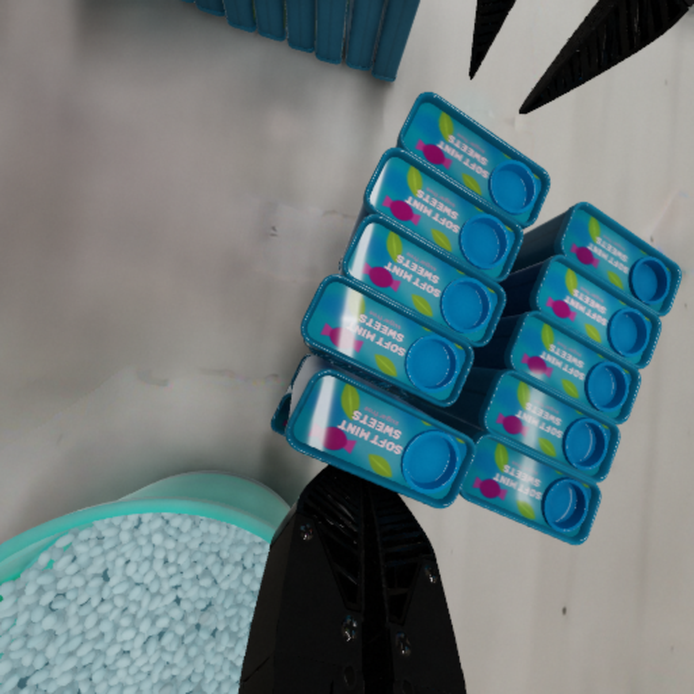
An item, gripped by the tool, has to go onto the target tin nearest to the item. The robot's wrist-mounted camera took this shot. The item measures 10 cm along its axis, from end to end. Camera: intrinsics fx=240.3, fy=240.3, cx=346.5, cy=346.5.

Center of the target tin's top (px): [340, 390]
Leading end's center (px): [345, 392]
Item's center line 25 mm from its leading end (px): [351, 399]
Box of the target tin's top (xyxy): [286, 350, 391, 429]
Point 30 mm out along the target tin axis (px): [345, 397]
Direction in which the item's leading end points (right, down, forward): [-0.19, -0.03, 0.98]
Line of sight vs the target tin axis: 12°
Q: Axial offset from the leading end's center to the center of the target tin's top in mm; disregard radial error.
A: Hard to tell from nearly end-on: about 6 to 28 mm. A side view would help.
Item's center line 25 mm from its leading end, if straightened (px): [350, 398]
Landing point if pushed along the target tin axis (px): [343, 390]
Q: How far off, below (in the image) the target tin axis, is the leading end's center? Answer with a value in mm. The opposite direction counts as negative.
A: -0.1
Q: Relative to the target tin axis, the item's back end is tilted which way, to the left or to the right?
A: Right
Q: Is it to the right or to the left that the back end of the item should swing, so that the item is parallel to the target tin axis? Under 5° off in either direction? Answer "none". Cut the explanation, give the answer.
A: none
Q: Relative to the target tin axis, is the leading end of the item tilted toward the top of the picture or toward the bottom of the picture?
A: Up
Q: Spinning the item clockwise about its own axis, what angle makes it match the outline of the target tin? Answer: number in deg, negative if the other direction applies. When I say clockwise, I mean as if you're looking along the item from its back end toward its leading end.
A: -1
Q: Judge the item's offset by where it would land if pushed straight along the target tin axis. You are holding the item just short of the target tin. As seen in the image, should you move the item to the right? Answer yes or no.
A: No
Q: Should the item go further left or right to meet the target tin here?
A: left
